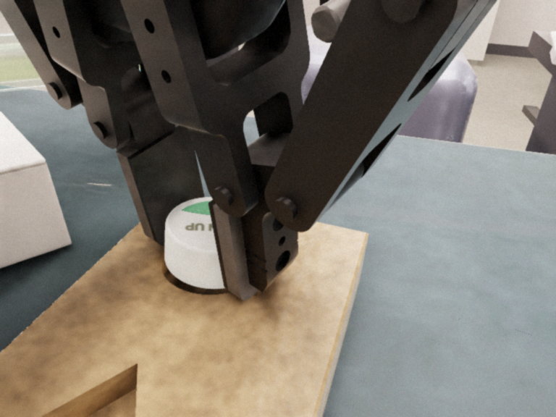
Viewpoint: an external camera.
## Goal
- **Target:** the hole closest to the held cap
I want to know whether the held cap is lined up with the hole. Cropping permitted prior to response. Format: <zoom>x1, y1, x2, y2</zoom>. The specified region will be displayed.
<zoom>90, 160, 310, 380</zoom>
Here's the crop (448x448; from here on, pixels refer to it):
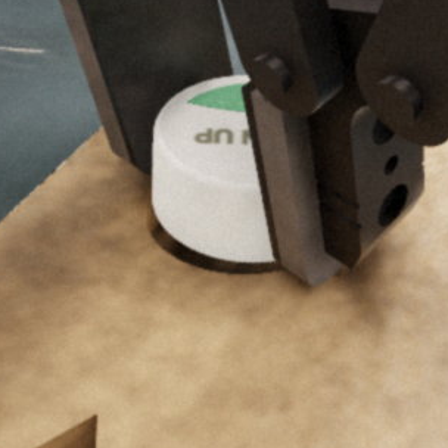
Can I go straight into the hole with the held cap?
Not yet. Swing the held cap's upper end 3.3° to the left, pivoting on its lower end. Then slide it straight in.
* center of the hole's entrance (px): (250, 203)
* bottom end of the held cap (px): (251, 196)
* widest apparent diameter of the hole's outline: 210 px
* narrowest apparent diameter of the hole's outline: 128 px
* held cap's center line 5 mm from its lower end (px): (253, 171)
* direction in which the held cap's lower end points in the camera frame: [-0.12, 0.83, 0.54]
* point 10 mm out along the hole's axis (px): (249, 152)
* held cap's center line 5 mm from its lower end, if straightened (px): (251, 171)
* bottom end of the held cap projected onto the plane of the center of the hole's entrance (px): (252, 201)
